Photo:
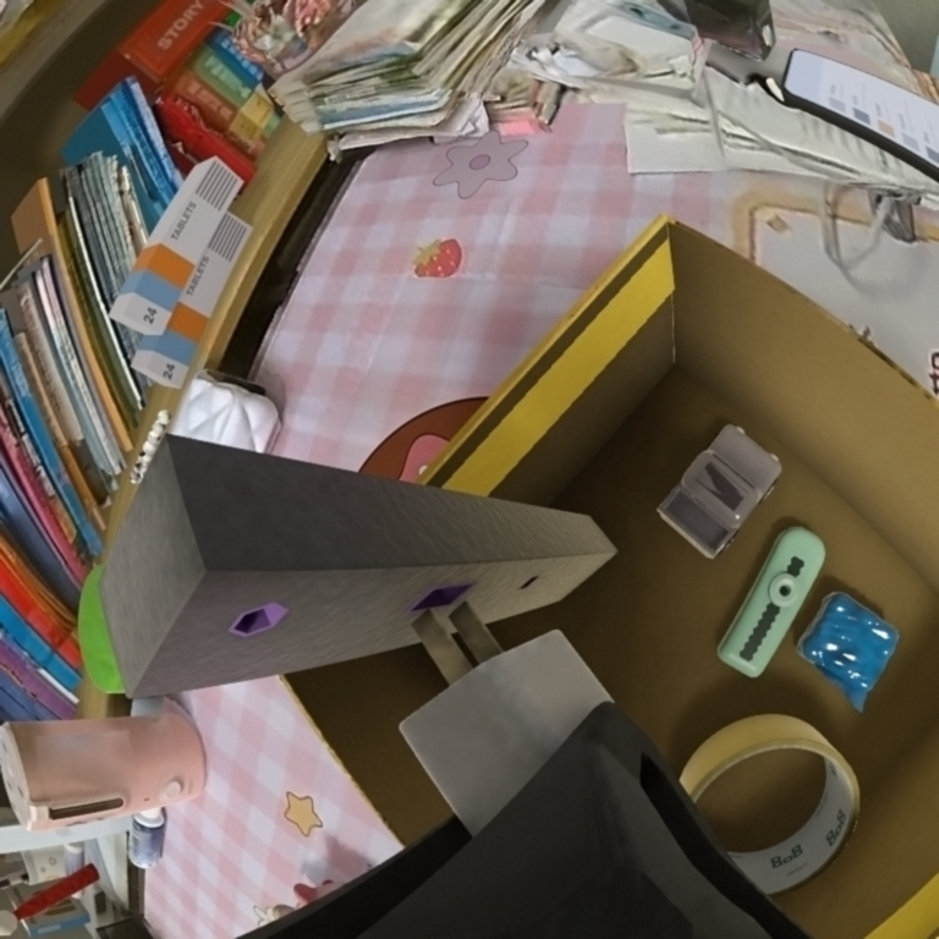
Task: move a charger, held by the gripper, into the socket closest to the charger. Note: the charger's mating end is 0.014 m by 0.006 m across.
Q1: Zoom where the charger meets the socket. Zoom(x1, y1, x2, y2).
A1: zoom(330, 520, 600, 790)
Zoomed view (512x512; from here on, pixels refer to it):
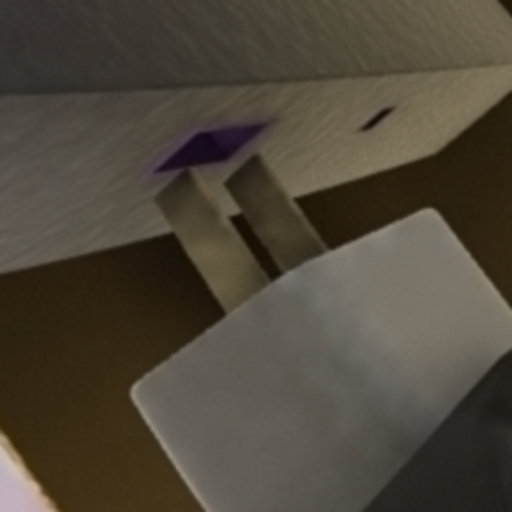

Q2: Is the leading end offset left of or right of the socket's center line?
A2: left

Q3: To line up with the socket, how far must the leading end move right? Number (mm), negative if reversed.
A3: 2

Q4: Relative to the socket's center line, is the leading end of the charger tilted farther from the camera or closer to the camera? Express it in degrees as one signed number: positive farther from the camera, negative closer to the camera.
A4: 1

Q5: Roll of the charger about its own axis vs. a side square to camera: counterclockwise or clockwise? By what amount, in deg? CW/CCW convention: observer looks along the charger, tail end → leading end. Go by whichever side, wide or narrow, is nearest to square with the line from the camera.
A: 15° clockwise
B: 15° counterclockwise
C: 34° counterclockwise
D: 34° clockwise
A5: C

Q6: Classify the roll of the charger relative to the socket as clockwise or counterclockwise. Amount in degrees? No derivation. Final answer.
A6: 3° counterclockwise

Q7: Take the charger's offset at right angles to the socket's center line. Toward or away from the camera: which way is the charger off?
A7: Toward the camera
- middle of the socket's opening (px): [213, 147]
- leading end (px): [208, 174]
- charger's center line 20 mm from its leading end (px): [312, 327]
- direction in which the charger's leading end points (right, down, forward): [-0.55, -0.71, 0.44]
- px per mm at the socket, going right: 8.3
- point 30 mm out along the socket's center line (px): [355, 355]
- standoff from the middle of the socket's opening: 5 mm
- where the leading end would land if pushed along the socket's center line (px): [184, 137]
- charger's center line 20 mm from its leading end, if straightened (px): [311, 328]
